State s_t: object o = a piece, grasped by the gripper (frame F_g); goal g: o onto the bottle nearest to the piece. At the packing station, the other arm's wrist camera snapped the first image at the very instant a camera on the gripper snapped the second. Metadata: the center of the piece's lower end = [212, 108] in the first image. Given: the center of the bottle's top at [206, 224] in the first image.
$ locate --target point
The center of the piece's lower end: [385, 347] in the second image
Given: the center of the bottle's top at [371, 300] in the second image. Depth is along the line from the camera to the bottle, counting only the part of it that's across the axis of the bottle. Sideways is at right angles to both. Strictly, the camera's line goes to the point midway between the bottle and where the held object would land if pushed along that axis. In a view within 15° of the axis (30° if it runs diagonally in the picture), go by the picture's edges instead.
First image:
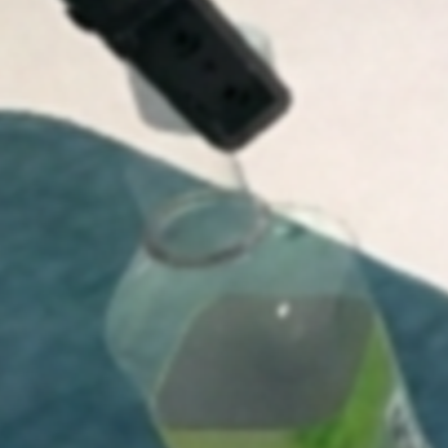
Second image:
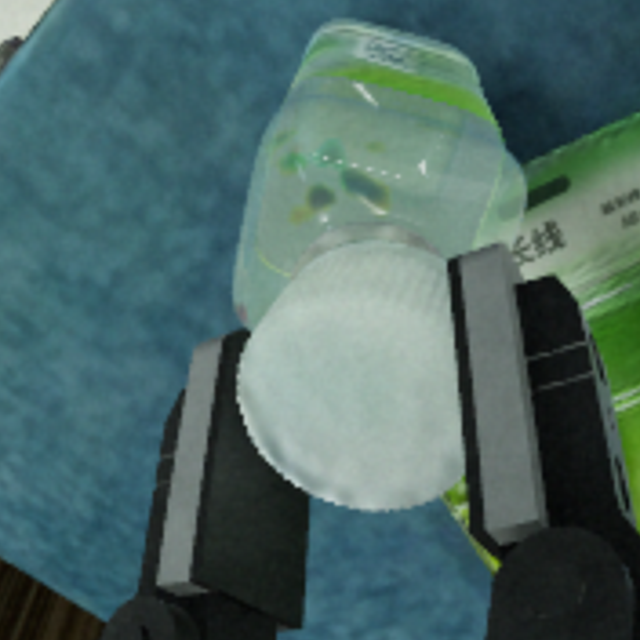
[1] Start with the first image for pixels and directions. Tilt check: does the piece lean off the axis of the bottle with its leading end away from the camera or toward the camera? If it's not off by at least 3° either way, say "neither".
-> Toward
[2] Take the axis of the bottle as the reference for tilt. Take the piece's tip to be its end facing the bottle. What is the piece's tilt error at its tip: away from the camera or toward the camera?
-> The tip is off by 9° toward the camera.
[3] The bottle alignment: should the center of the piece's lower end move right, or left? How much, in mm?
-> 12.2 mm left
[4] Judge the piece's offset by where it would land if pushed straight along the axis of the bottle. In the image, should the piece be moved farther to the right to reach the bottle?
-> No
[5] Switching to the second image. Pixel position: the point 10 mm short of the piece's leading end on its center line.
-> [369, 383]
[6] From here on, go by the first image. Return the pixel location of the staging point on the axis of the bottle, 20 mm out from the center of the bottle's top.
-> [178, 163]
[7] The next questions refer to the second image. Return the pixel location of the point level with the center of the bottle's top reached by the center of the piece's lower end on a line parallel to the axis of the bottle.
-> [386, 236]
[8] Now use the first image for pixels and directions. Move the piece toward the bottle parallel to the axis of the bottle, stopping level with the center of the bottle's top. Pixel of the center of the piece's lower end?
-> [260, 222]
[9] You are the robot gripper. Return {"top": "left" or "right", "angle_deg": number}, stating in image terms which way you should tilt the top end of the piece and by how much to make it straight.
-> {"top": "left", "angle_deg": 8}
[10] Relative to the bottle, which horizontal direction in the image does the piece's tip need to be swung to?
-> Right
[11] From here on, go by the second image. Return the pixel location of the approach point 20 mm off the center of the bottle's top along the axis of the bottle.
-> [369, 360]
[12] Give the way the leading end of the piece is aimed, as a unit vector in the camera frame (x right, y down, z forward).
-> [0.23, -0.50, 0.84]
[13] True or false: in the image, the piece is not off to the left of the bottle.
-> True
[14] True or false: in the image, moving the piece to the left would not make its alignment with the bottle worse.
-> True
